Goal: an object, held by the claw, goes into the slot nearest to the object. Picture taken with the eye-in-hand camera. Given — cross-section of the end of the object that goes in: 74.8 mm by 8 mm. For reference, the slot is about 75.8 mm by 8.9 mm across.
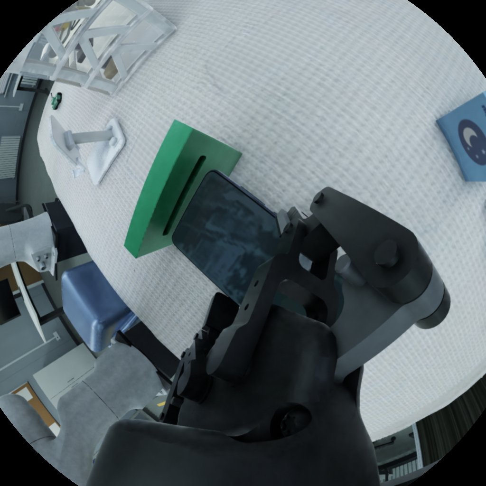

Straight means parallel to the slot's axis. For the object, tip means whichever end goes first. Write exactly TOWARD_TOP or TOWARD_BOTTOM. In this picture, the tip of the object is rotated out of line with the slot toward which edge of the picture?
TOWARD_TOP
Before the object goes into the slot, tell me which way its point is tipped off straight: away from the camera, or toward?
Away
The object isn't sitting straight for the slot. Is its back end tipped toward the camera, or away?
Toward
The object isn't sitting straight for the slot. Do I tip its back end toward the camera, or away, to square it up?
Away
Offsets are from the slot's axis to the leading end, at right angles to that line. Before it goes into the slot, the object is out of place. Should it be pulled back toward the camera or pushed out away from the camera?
Pulled back
